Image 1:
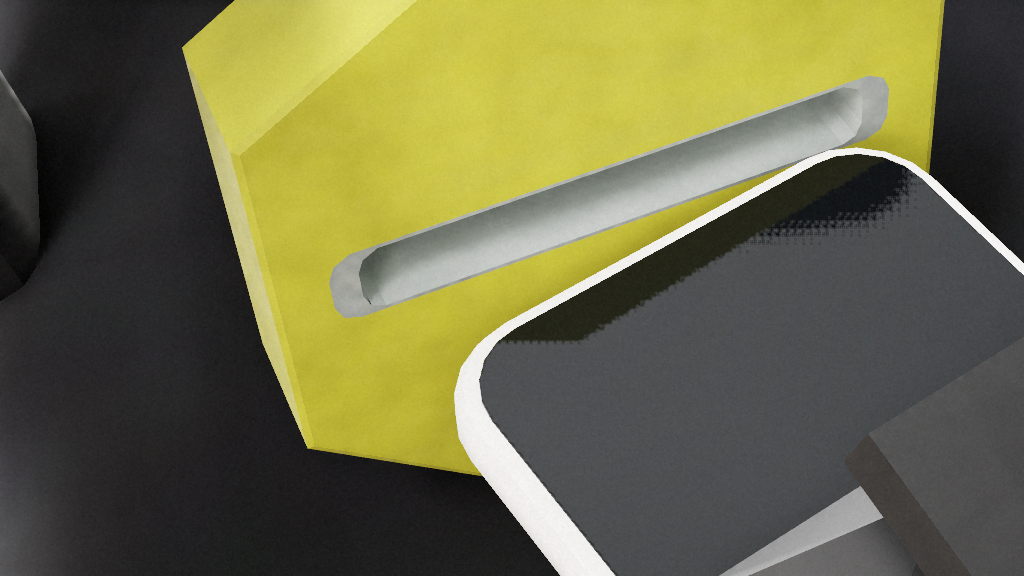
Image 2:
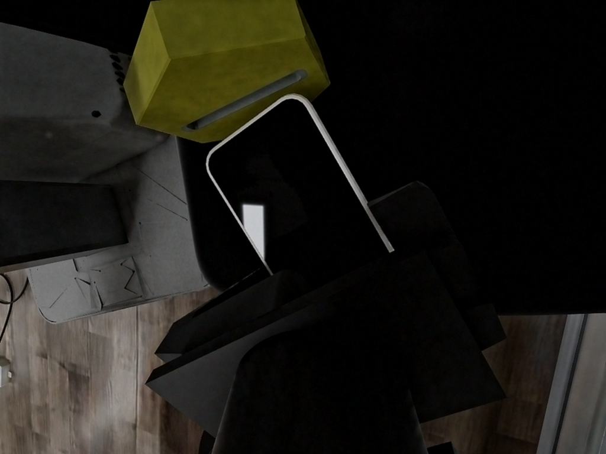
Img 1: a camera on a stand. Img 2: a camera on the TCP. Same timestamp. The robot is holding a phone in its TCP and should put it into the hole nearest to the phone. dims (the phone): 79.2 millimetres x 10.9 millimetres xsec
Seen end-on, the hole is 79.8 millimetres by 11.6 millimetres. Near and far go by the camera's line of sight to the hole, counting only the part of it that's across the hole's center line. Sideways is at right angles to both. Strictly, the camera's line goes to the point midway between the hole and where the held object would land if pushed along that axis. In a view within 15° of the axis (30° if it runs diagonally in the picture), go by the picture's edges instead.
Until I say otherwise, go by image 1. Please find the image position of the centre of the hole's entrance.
[618, 194]
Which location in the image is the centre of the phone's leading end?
[655, 253]
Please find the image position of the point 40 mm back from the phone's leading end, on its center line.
[836, 451]
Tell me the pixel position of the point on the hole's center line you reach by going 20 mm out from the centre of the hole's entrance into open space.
[677, 283]
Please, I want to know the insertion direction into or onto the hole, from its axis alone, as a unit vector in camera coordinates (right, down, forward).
[-0.37, -0.65, 0.66]
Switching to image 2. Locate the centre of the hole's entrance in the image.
[241, 103]
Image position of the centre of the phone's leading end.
[247, 124]
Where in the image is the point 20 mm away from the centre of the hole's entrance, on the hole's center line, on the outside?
[250, 134]
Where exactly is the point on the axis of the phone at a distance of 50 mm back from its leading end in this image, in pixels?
[288, 193]
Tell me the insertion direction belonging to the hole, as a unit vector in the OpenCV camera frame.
[-0.30, -0.95, -0.02]
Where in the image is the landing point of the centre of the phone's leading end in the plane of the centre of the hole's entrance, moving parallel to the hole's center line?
[240, 103]
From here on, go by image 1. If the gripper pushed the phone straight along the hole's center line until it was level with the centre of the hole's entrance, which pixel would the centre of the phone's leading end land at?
[617, 196]
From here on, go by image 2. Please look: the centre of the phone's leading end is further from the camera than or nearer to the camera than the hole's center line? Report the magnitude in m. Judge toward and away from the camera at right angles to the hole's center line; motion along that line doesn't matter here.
Further, 0.0003 m
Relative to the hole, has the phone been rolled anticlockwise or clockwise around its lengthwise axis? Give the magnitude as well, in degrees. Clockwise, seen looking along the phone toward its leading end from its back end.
Clockwise, 1°
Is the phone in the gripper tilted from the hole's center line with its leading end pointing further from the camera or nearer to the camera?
Nearer
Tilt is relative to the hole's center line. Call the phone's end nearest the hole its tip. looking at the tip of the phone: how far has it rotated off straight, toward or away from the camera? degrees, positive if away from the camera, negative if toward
-3°
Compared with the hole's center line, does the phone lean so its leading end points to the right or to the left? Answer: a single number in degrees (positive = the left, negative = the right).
14
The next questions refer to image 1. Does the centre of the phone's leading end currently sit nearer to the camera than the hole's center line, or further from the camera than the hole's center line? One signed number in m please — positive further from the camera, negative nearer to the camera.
0.0002
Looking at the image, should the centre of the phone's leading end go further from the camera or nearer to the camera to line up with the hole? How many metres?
Nearer, 0.0002 m
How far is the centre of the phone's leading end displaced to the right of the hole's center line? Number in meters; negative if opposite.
-0.0003
